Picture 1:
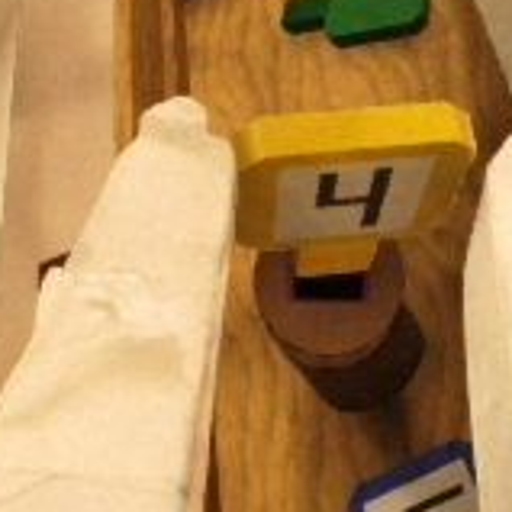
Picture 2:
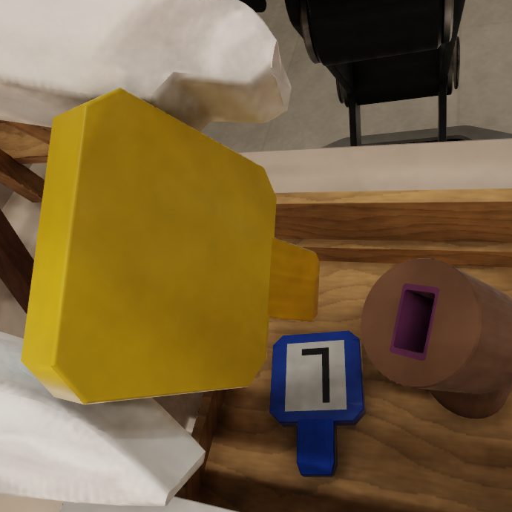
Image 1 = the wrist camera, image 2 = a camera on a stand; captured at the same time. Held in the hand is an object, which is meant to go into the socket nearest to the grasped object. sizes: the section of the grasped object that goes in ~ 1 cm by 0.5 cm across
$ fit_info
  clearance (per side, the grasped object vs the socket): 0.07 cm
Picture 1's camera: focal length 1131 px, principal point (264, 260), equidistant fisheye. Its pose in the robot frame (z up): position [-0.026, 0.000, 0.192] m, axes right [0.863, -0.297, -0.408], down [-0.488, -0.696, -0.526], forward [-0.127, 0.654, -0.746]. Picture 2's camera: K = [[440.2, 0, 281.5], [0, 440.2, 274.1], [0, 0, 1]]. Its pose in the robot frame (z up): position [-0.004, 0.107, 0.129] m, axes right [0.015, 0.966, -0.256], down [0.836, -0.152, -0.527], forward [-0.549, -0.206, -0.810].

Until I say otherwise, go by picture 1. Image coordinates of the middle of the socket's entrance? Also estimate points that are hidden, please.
(328, 279)

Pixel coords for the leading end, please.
(328, 264)

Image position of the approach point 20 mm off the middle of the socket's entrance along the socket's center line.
(330, 257)

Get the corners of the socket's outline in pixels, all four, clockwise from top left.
(294, 259), (364, 261), (363, 300), (292, 298)

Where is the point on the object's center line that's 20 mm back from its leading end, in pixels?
(342, 203)

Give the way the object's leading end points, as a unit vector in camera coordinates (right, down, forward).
[-0.03, 0.37, 0.93]

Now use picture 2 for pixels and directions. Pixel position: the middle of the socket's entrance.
(413, 320)

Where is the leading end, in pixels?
(310, 288)

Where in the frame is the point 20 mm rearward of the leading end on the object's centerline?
(218, 269)

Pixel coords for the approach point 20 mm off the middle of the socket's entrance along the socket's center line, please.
(349, 301)

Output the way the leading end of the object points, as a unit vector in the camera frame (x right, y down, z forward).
[0.57, 0.14, 0.81]

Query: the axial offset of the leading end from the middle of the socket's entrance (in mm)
27

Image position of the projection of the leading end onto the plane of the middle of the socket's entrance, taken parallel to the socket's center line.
(404, 317)

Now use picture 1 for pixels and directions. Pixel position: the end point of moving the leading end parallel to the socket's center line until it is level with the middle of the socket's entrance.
(326, 292)

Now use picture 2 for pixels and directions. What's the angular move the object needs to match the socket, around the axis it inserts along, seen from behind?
9 degrees clockwise

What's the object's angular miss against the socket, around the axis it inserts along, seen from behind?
9 degrees counterclockwise

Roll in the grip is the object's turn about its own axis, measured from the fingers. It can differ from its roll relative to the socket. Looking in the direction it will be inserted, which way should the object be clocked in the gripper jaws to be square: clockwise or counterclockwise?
Clockwise

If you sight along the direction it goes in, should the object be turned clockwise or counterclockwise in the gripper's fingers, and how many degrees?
Clockwise, 10 degrees

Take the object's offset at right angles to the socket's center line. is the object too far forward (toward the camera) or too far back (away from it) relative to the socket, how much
too far back, 2 mm

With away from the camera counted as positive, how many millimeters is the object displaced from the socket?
2 mm

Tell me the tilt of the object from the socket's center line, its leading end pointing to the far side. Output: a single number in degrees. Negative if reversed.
12

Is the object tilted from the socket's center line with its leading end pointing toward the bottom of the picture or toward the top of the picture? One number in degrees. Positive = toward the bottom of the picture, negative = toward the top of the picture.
-2

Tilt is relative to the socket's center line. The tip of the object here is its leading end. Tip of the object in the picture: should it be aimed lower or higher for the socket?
lower

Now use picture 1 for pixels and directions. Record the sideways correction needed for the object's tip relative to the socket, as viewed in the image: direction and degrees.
Right, 4°

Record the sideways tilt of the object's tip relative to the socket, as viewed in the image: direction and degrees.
Left, 4°
